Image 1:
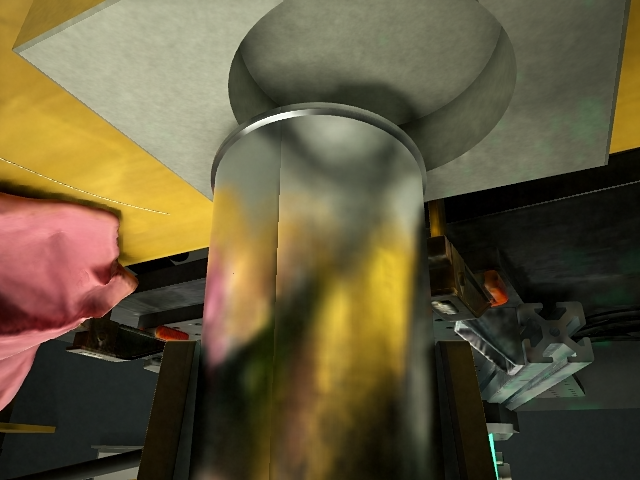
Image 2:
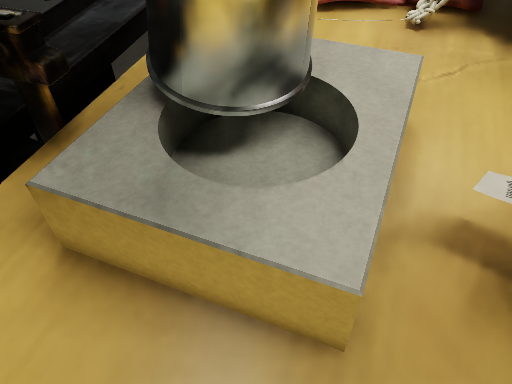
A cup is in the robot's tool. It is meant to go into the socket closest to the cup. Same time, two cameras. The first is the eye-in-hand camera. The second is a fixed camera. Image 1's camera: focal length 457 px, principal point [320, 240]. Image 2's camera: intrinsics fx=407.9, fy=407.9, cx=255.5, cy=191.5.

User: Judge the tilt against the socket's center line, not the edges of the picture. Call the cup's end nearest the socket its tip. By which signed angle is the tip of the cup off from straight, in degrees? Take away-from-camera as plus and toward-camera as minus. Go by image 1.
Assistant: +9°
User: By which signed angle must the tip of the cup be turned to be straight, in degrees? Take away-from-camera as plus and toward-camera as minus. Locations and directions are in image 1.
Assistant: -9°
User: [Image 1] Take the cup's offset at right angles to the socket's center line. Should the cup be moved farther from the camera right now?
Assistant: No
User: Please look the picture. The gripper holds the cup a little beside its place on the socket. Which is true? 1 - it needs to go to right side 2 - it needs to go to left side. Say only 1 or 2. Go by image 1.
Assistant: 1
